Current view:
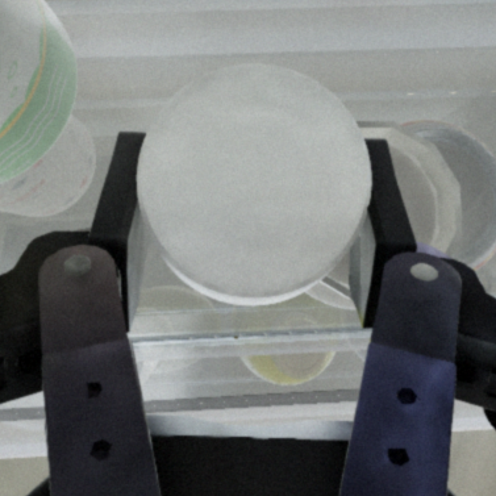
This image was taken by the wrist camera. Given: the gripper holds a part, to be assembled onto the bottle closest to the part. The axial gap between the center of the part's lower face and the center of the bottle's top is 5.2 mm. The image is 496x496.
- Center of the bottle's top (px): [375, 208]
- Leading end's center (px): [252, 192]
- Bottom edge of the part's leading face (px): [252, 306]
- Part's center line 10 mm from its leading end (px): [253, 182]
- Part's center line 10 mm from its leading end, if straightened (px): [254, 188]
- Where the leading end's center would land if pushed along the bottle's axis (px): [252, 194]
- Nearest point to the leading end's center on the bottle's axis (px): [379, 207]
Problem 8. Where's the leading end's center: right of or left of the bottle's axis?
Left
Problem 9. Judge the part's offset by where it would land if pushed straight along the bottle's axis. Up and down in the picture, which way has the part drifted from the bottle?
Up
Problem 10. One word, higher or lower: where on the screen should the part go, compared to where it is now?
lower
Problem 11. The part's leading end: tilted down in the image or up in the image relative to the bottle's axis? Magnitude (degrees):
6° down
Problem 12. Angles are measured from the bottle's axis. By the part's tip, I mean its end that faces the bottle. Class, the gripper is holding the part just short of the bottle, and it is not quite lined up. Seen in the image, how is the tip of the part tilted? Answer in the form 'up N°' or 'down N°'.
down 6°
